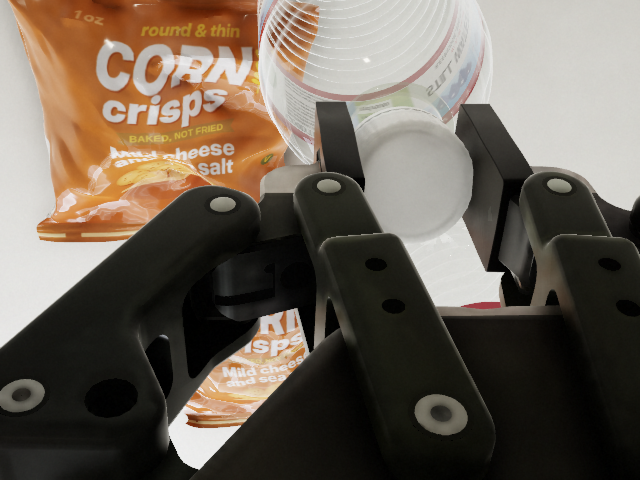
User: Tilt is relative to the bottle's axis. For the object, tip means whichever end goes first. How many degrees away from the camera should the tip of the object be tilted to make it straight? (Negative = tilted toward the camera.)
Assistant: -19°
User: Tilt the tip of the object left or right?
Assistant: Right
